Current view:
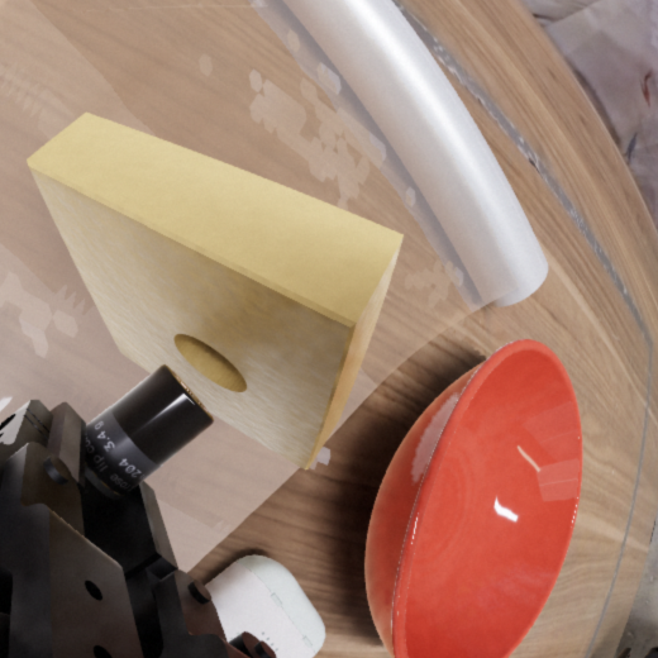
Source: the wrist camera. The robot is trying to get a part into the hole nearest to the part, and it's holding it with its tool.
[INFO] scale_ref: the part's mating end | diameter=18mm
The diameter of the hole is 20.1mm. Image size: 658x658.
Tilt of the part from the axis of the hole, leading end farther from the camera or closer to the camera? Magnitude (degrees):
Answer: 16° closer
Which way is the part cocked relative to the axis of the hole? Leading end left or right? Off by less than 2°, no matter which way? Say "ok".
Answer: right
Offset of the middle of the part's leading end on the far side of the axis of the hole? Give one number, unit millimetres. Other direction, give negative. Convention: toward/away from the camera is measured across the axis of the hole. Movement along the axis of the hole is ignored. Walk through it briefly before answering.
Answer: Leading end at (190,391), hole at (209,364)
Gap along the axis ≈ 6.3 mm
Pushed straight in, it lands at (207,370)
Its miss has a component of 6.7 px farther from the camera
Scale that way ≈ 1.29 px/mm
Offset = 6.7 / 1.29 = 5.2 mm
So: 5.2
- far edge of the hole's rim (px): (201,374)
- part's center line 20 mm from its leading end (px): (124,445)
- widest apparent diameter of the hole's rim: 90 px
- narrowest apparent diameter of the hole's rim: 27 px
